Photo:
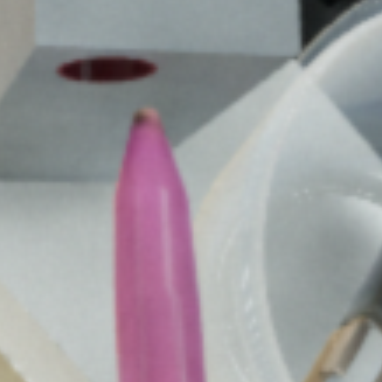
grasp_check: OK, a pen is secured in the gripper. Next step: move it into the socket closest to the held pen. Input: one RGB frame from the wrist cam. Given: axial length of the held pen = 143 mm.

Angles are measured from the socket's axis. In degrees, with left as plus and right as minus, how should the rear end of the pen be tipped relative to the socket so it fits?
+2°
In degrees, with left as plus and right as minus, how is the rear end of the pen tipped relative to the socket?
-2°
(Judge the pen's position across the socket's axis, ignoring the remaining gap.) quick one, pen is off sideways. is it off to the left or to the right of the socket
to the right
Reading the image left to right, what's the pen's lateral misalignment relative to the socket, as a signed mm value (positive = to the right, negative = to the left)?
+5.1 mm
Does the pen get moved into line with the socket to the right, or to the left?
left
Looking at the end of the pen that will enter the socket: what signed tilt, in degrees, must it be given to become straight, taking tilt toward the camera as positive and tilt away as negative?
15°
